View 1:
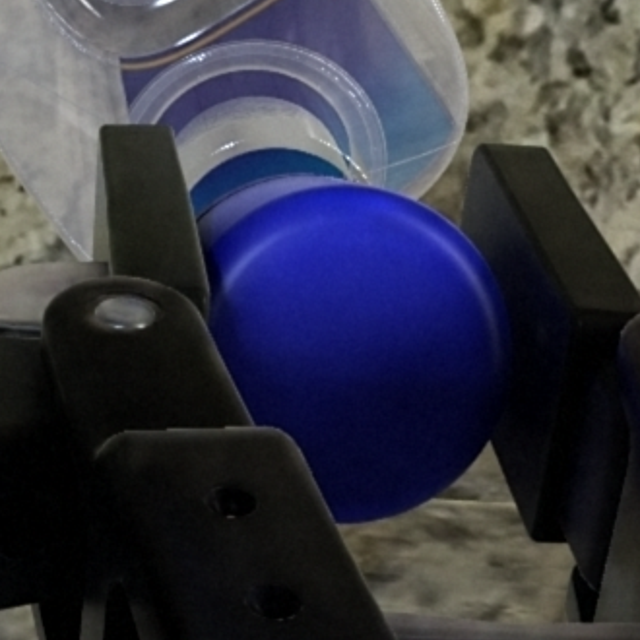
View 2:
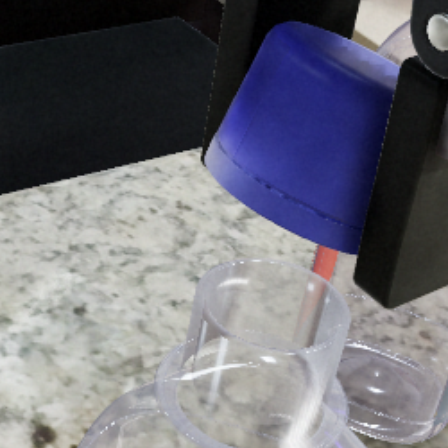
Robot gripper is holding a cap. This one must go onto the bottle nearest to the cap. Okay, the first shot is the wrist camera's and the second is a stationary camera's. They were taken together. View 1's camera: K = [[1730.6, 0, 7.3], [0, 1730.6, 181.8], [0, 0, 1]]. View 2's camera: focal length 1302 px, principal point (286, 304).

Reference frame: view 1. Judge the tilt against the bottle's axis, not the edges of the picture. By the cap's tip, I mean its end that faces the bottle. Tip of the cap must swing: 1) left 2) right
2
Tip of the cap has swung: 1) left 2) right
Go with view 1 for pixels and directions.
1
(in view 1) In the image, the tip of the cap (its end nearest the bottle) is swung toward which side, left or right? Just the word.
left
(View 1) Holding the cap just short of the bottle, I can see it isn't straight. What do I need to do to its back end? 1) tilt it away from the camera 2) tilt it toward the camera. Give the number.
1
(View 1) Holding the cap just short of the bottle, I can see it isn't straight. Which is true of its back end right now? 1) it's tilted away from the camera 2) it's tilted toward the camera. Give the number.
2
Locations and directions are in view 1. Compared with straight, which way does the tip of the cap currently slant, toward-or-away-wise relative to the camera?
Away from the camera
